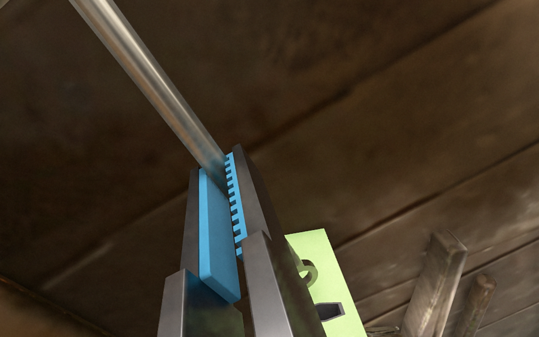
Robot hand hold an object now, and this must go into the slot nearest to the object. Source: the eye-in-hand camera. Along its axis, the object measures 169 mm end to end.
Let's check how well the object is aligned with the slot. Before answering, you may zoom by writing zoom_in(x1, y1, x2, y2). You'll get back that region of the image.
zoom_in(250, 217, 370, 337)
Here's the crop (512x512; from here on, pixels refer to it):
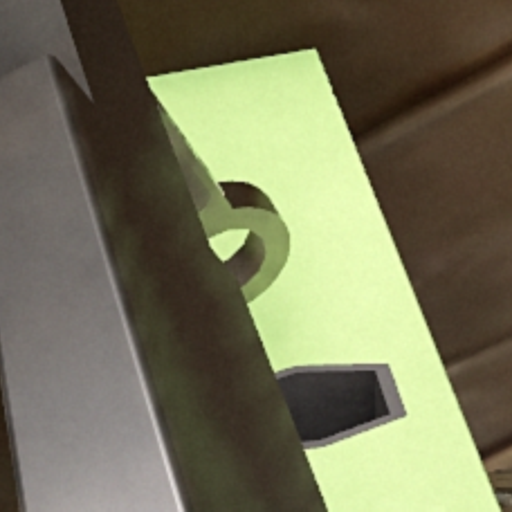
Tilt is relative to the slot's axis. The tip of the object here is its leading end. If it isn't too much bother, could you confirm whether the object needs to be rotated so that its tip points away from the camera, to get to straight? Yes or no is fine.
No
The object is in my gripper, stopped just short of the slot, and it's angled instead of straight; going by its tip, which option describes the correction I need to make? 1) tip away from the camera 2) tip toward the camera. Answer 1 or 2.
2
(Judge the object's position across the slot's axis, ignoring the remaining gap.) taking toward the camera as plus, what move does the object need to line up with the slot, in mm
+5 mm
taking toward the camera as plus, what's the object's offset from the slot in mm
-5 mm
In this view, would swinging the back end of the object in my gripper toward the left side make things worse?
Yes
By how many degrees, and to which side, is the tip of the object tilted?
19.9° to the right
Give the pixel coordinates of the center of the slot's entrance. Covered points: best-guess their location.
(306, 405)
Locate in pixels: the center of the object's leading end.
(245, 286)
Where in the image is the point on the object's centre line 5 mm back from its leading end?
(229, 265)
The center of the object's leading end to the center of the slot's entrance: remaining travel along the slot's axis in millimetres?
17 mm
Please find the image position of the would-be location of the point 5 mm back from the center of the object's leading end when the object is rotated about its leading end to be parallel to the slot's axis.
(243, 259)
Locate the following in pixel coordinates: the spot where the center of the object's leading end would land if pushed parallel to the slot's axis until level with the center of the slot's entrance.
(252, 372)
